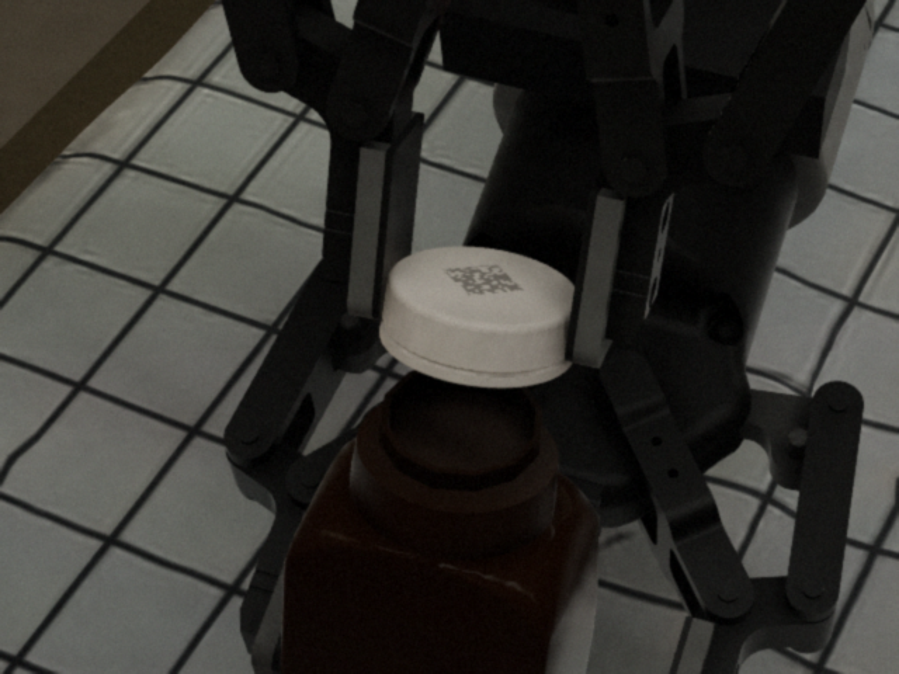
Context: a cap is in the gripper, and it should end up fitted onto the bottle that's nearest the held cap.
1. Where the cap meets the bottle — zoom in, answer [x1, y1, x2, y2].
[290, 230, 600, 540]
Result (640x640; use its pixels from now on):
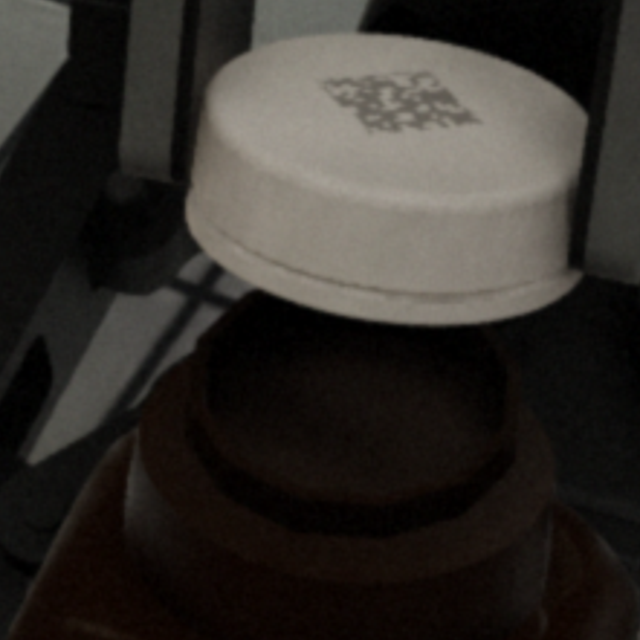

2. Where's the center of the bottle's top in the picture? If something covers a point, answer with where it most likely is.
(355, 383)

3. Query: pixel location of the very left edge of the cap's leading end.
(185, 208)

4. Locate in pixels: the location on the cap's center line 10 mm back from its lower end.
(399, 139)

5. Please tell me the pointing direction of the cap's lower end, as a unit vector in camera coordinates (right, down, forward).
[-0.12, 0.90, 0.43]

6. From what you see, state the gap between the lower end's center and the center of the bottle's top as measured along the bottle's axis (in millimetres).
18.3 mm

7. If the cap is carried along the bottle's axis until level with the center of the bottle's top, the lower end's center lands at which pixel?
(376, 370)

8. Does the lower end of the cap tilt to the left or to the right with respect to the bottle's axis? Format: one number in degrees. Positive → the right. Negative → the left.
-4

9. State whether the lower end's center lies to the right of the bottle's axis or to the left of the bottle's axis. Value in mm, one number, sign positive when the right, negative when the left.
+2.0

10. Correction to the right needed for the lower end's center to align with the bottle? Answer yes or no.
No

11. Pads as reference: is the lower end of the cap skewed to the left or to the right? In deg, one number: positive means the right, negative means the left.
0

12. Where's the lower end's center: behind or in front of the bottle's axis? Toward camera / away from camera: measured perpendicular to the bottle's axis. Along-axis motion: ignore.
Behind

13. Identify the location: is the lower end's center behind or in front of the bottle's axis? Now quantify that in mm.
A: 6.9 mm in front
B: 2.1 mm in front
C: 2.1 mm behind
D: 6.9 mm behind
C

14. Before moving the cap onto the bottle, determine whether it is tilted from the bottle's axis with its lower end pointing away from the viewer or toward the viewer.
Toward
